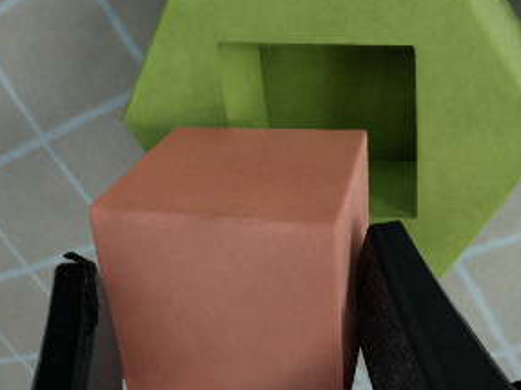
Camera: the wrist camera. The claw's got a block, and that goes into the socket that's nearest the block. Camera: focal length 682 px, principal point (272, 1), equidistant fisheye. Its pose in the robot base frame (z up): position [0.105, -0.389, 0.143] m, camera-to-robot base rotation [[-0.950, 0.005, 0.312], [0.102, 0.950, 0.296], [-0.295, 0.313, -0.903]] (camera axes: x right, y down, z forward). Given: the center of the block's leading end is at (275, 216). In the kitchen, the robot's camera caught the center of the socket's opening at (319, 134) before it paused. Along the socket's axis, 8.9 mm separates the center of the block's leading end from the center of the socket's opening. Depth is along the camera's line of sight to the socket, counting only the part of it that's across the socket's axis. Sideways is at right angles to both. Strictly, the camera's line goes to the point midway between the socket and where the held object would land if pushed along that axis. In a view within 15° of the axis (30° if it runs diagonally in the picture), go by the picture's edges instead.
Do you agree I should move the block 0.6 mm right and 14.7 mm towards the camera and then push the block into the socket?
No. Swing the block's back end 10 degrees away from the camera, pivoting on its leading end. Then make that move, and guide it straight in.
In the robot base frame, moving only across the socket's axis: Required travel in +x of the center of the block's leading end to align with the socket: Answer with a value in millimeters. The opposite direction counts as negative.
-7.2
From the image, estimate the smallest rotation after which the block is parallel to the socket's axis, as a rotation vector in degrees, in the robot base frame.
[-9, 4, 0]
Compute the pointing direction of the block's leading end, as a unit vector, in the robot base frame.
[0.08, 0.15, -0.99]
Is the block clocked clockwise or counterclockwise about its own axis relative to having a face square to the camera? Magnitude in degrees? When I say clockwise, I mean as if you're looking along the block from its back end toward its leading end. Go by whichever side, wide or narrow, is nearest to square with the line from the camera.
counterclockwise, 28 degrees
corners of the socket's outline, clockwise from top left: (216, 41), (414, 44), (417, 219), (240, 206)
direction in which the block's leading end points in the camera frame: [0.23, -0.16, 0.96]
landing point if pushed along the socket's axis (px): (288, 189)
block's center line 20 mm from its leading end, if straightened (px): (238, 286)
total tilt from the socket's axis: 10 degrees
